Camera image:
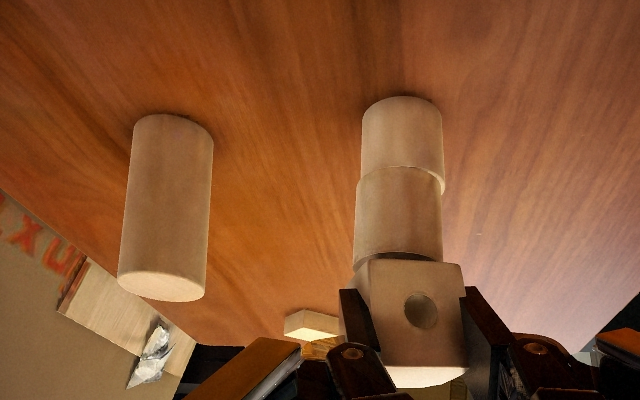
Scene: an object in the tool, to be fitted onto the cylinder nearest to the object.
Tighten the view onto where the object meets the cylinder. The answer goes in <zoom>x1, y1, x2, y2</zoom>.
<zoom>280, 160, 520, 400</zoom>
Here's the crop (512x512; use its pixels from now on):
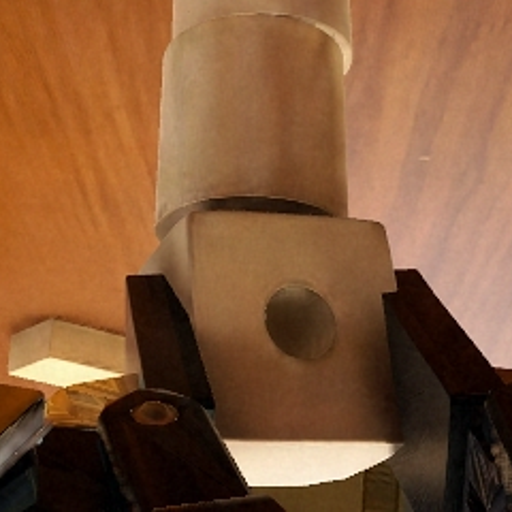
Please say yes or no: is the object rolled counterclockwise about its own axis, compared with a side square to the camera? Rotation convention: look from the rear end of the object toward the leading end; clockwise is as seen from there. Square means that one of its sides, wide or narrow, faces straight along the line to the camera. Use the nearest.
No
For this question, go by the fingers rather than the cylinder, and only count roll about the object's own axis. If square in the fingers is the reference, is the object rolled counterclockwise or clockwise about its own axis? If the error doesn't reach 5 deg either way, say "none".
Clockwise
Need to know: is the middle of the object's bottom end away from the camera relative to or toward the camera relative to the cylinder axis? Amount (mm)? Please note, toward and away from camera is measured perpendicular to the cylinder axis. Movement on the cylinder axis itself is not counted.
3 mm toward
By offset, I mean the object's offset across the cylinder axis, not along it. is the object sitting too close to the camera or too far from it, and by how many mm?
too close to the camera, 3 mm
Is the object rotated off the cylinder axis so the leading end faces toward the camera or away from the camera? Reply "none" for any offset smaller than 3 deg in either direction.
none
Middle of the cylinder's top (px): (250, 236)
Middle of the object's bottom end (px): (251, 250)
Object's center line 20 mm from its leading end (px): (265, 388)
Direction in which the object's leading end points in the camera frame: [-0.03, -0.88, 0.48]
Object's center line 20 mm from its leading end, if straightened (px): (251, 388)
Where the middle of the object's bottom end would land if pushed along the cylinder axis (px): (250, 228)
